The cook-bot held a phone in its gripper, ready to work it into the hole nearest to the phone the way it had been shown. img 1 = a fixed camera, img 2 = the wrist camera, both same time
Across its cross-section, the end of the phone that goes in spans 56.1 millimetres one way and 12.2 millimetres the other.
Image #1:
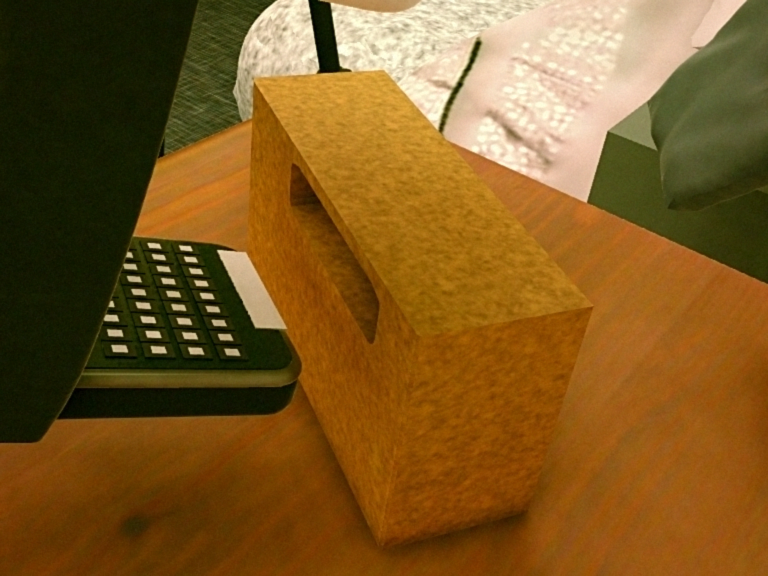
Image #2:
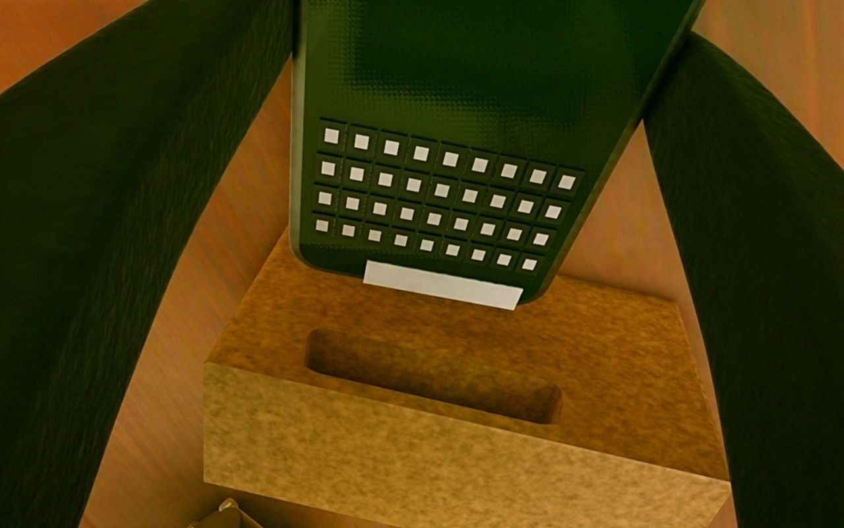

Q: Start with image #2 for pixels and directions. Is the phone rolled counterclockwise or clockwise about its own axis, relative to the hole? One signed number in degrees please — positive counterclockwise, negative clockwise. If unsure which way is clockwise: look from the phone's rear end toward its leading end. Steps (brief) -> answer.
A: Across its leading end, its midline runs from [311, 257] to [523, 294]
Matched to the hole, that would run from [313, 250] to [523, 301]
So it's rolled about 5° counterclockwise
Answer: 5

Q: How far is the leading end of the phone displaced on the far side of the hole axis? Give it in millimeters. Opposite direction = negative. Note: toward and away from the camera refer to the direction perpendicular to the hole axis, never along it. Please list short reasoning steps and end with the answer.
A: Image #2: leading end at [418, 276], hole at [432, 375]
Image #1: leading end at [269, 321], hole at [329, 246]
Let g be the gap along the axis, d the offset away from image #2's camera, and s the offset to the right in image #2
s ≈ -8.2 mm
In image #2 it looks 20.0 mm out along the axis: 0.74 g + 0.68 d + 0.03 s = 20.0
In image #1 it looks 14.8 mm across the axis (down is positive): 0.79 d - 0.62 s = 14.8
Solving: g = 16.1 mm, d = 12.3 mm
Answer: 12.3

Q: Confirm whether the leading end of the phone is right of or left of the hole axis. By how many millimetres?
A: 8.2 mm left

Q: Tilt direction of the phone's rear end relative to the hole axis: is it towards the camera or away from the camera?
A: towards

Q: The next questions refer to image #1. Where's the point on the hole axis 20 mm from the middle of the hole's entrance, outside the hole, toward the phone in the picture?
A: [244, 257]

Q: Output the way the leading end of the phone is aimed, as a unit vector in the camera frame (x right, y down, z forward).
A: [0.88, 0.04, 0.48]

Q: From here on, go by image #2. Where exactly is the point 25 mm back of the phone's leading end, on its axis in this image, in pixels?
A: [438, 190]

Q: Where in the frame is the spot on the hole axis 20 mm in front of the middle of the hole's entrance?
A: [451, 303]

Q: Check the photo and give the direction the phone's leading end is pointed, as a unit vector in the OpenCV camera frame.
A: [-0.16, 0.67, 0.72]

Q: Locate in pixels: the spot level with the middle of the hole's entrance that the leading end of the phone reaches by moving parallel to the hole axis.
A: [406, 331]

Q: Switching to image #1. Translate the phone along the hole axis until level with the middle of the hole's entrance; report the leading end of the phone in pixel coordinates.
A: [336, 310]
